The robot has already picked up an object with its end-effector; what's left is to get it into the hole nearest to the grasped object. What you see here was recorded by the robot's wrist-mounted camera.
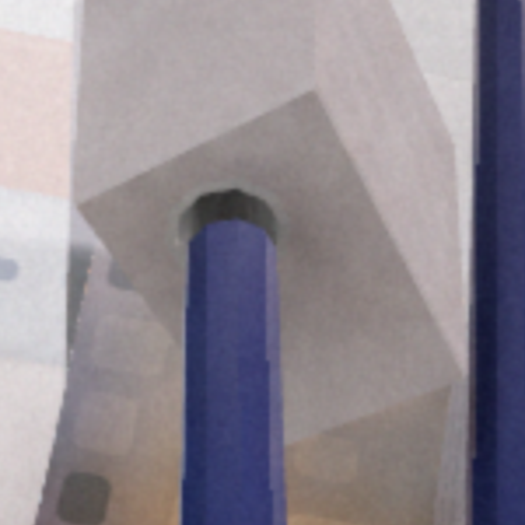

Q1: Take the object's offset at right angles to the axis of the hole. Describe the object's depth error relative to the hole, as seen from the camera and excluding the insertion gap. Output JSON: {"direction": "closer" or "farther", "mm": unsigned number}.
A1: {"direction": "closer", "mm": 6.2}
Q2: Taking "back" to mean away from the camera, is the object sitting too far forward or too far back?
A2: too far forward
